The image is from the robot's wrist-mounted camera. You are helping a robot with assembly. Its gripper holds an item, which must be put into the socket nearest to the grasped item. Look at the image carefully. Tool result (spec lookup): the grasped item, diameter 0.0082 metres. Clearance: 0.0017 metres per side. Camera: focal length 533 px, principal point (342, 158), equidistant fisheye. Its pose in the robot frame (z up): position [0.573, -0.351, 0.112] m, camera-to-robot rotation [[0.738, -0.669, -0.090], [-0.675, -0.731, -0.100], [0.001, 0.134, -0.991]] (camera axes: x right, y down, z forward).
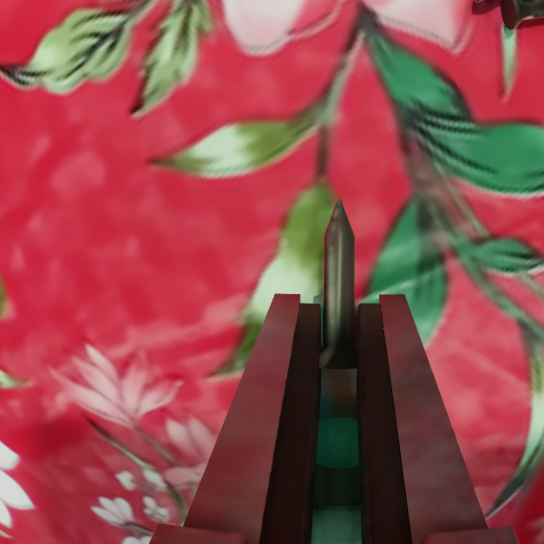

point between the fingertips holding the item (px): (339, 345)

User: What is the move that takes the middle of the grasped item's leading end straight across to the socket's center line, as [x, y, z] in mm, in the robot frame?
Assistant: [0.1, -0.1, 9.3]
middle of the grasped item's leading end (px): (339, 364)

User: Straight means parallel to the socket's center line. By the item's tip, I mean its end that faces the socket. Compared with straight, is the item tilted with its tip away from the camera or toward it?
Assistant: It's tilted with its tip toward the camera.

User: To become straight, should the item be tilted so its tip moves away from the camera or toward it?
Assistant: It should be tilted so its tip moves away from the camera.
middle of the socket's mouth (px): (339, 441)

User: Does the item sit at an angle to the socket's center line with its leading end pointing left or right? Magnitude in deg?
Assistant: right, 1°
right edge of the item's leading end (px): (367, 364)
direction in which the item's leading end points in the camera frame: [0.00, 0.97, -0.22]

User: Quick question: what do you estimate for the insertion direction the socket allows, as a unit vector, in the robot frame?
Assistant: [-0.69, -0.73, 0.00]
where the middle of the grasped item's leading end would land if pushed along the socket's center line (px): (338, 403)

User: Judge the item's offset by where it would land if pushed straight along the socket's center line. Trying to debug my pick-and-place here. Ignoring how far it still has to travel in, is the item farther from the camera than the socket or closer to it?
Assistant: Farther

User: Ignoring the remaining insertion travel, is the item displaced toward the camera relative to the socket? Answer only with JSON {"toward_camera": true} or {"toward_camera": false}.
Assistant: {"toward_camera": false}
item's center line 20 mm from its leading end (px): (339, 227)
